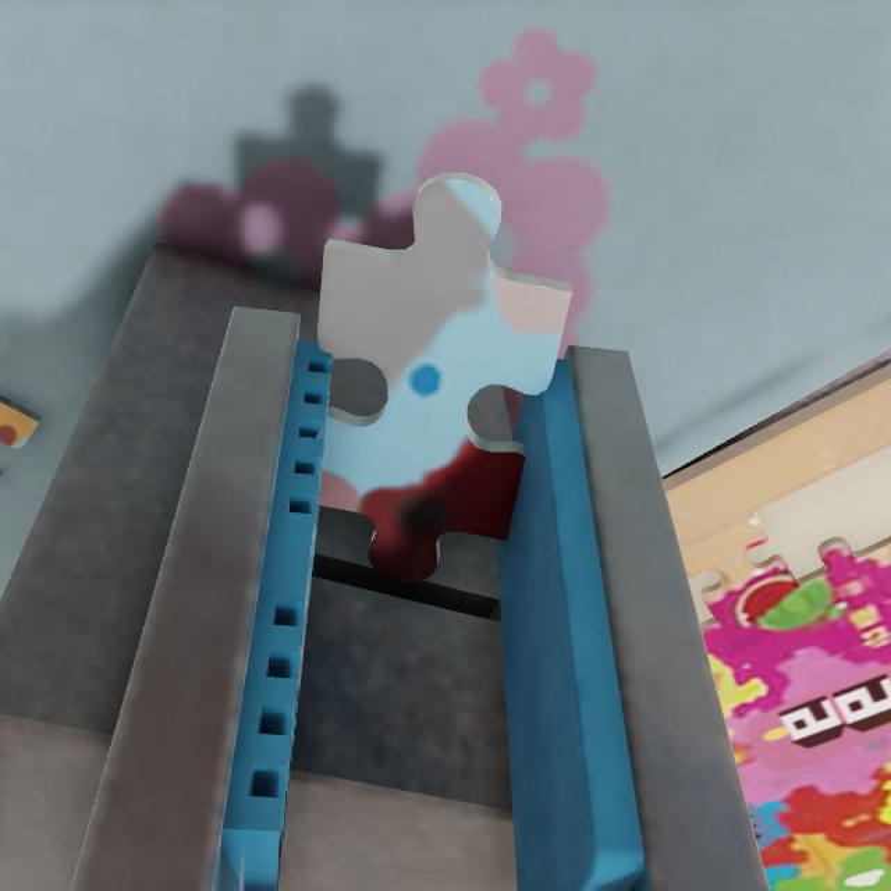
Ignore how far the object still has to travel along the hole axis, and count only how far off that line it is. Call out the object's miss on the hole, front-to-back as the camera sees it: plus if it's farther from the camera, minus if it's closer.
-2 mm

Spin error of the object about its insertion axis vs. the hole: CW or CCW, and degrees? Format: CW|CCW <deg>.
CW 11

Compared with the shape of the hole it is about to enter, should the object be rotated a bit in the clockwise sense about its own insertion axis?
No

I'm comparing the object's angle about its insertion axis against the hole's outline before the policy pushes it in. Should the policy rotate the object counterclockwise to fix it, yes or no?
Yes.

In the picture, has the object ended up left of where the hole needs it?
Yes

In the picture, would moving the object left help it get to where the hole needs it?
No

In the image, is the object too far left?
Yes

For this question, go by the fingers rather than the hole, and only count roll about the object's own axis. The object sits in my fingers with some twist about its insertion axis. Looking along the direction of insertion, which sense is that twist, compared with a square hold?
Clockwise

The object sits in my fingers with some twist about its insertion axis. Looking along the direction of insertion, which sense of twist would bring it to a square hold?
Counterclockwise

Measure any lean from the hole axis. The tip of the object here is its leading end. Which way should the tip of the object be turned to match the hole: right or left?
Left

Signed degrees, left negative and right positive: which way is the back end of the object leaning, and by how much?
-14°
